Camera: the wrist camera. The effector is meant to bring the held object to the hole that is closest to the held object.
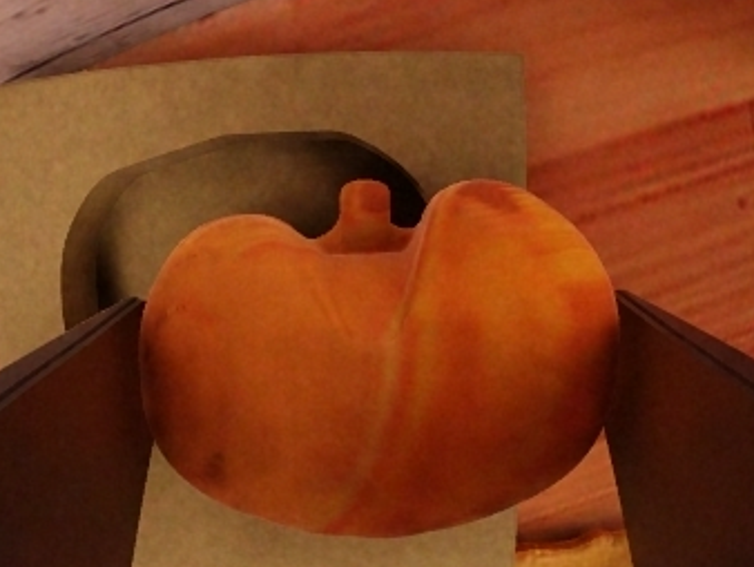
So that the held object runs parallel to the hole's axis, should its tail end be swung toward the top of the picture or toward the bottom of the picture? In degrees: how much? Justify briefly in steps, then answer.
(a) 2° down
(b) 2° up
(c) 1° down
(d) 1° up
Leading end at [378, 352]
20 mm back along its center line: [378, 399]
If it were straight, that would be at [377, 392]
The difference has a component of 7.2 px toward the bottom of the picture
At about 8.54 px/mm, that's 7.2 / 8.54 = 0.8 mm
Its tail end leans asin(0.8 / 20) = 2° that way, so its leading end points toward the top of the picture
Final answer: b

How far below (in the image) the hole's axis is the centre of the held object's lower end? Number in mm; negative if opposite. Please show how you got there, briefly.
Leading end at [378, 352], hole at [242, 289]
Gap along the axis ≈ 12.3 mm
Pushed straight in, it lands at [379, 334]
Its miss has a component of 45.6 px toward the bottom of the picture
Scale that way ≈ 6.21 px/mm
Offset = 45.6 / 6.21 = 7.3 mm
Final answer: 7.3
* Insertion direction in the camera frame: [-0.02, -0.15, 0.99]
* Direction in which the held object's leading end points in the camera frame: [-0.03, -0.19, 0.98]
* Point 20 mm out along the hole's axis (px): [211, 309]
